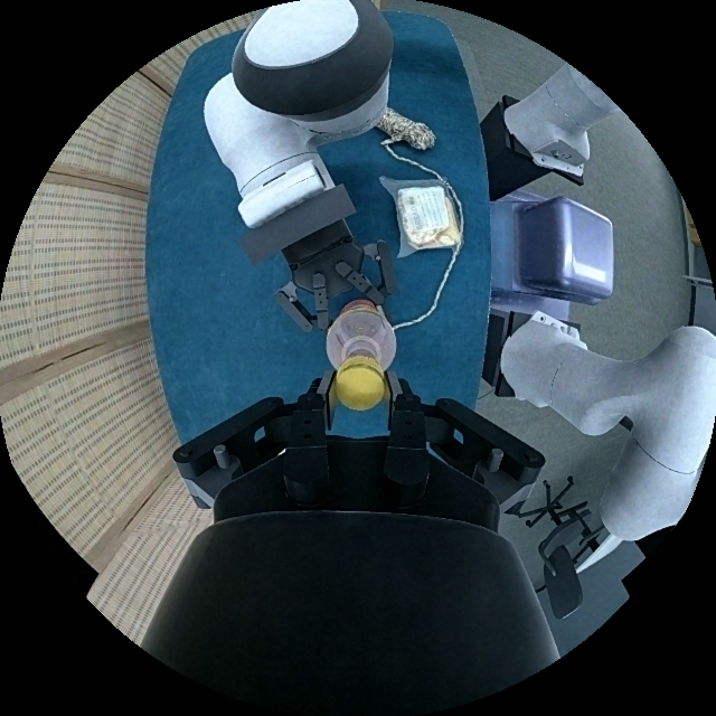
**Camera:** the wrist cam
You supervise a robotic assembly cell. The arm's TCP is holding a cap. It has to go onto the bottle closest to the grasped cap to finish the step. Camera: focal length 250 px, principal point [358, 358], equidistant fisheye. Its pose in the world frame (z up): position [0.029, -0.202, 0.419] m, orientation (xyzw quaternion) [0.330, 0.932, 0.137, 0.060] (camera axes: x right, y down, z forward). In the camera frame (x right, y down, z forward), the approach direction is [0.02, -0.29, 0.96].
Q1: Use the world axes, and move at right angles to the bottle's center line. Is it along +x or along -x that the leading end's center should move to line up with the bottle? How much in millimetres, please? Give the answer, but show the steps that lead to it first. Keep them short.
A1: Move right ≈ 0.5 mm, along [-0.76, 0.65, 0.00]
Move to the far side ≈ -2.3 mm, along [0.65, 0.76, 0.00]
x: 0.5 × -0.76 + -2.3 × 0.65 = -1.9 mm
Answer: 1.9 mm -x
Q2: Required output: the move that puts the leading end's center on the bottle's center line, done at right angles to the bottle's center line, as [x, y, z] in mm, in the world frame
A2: [-1.8, -1.4, 0.0]
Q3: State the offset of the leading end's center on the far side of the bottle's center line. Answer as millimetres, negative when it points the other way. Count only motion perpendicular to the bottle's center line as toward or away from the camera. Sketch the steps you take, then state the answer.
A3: Leading end at [360, 376], bottle at [361, 363]
Gap along the axis ≈ 21.5 mm
Pushed straight on, it lands at [360, 365]
Its miss has a component of 2.9 px to the far side
Scale that way ≈ 1.28 px/mm
Offset = 2.9 / 1.28 = 2.3 mm
Answer: 2.3
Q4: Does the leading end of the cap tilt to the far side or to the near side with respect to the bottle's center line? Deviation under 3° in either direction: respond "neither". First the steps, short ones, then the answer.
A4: Leading end at [360, 376]
20 mm back along its center line: [360, 389]
If it were straight, that would be at [359, 388]
The difference has a component of 0.1 px to the far side
At about 1.55 px/mm, that's 0.1 / 1.55 = 0.1 mm
Its rear end leans asin(0.1 / 20) = 0° that way
Answer: neither
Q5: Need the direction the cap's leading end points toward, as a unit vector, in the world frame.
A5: [0.00, -0.01, -1.00]
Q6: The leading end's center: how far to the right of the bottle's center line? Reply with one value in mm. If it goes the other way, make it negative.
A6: -0.5
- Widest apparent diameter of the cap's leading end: 46 px
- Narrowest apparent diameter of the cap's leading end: 43 px
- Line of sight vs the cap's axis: 21°
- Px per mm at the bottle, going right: 1.4
